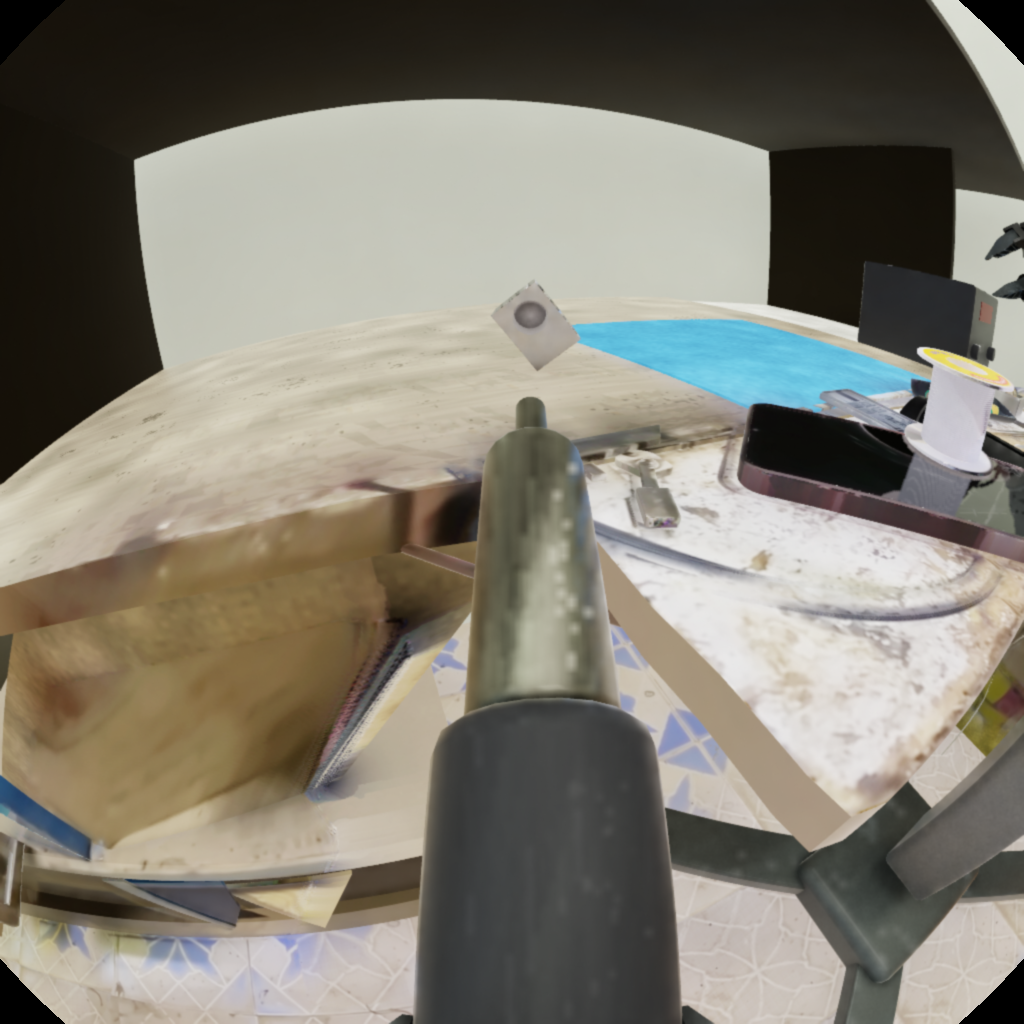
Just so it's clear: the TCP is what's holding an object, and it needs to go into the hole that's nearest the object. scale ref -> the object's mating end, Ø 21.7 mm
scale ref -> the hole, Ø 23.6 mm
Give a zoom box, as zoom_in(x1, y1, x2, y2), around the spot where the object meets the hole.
zoom_in(350, 230, 810, 690)
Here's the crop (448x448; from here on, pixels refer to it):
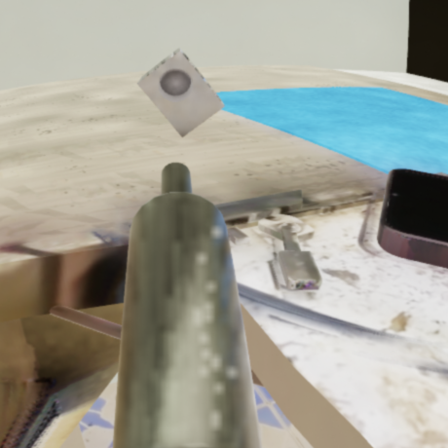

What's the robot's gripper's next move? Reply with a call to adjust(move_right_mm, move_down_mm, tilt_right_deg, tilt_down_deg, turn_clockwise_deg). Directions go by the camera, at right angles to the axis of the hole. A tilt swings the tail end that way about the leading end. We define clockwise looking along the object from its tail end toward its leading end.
adjust(-0.3, -0.1, -2, -12, 0)

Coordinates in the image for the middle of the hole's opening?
[175, 85]

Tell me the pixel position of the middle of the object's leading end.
[175, 174]

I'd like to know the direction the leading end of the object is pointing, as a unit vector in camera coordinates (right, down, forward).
[0.01, -0.67, 0.74]

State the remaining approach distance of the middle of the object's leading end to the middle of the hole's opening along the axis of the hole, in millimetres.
Hard to tell when looking along the axis: roughly 181 to 215 mm. A side view would settle it.

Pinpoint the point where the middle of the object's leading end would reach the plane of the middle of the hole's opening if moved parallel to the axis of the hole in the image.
[175, 85]
